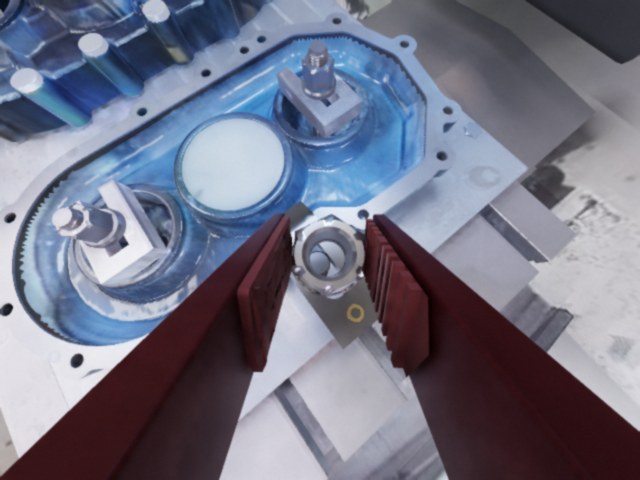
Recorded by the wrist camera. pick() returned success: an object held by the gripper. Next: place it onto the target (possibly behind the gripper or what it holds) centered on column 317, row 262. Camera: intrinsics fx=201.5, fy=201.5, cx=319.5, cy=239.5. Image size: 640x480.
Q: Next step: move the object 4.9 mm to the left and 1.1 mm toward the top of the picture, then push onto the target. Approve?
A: No. Swing the object's rear end 4° toward the top of the picture, pivoting on its leading end. Then make that move, and push it straight on.
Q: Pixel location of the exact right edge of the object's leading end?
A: (363, 258)
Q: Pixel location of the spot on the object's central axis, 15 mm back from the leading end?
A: (328, 255)
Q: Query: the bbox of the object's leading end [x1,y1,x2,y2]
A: [290, 223, 363, 296]
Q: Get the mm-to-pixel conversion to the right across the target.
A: 1.8
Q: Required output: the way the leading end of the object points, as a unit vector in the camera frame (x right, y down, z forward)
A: [0.01, 0.16, 0.99]
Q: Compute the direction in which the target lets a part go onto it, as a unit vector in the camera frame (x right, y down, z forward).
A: [0.01, 0.22, 0.98]
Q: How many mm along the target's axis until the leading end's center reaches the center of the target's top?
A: Unclear from nearly end-on: probably 18 to 30 mm. A look from the side would settle it.
